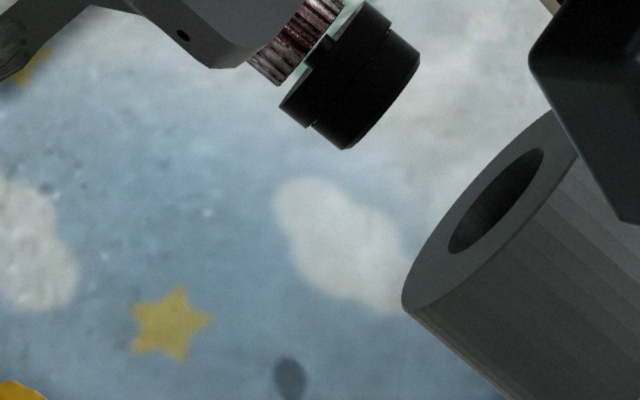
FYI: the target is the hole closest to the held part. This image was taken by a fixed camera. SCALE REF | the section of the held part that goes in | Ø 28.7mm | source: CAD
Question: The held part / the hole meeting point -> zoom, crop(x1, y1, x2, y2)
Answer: crop(280, 10, 640, 370)
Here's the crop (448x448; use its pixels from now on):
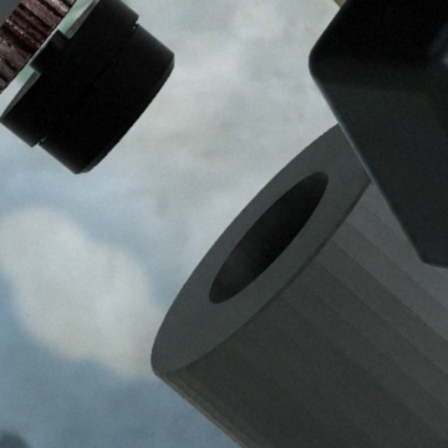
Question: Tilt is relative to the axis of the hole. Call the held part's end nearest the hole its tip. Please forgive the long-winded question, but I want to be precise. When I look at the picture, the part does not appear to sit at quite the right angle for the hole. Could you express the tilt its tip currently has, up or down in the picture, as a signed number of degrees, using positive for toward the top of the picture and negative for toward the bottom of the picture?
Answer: +2°
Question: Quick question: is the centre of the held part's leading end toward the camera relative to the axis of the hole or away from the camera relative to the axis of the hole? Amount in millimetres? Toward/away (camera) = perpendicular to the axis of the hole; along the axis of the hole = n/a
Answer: toward, 0.3 mm
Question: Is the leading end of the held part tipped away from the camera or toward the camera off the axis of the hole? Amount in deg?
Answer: toward, 3°
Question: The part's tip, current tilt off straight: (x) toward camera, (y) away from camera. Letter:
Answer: x
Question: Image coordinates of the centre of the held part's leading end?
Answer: x=129, y=118
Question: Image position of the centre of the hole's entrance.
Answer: x=267, y=237
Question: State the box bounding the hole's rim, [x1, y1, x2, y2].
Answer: [208, 171, 328, 303]
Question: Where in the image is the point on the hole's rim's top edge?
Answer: x=325, y=171
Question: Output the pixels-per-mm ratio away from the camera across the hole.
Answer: 1.4
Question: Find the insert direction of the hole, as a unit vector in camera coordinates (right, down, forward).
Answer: [0.75, 0.64, 0.15]
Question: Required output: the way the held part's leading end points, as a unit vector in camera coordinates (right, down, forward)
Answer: [0.77, 0.62, 0.10]
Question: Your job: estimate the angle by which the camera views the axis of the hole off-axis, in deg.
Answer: 77°
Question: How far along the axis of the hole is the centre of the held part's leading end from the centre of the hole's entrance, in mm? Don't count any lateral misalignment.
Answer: 31.6 mm
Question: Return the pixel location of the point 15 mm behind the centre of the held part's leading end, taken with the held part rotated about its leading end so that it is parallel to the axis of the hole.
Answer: x=63, y=60
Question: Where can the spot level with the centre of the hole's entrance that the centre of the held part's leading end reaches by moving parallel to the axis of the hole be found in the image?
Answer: x=267, y=238
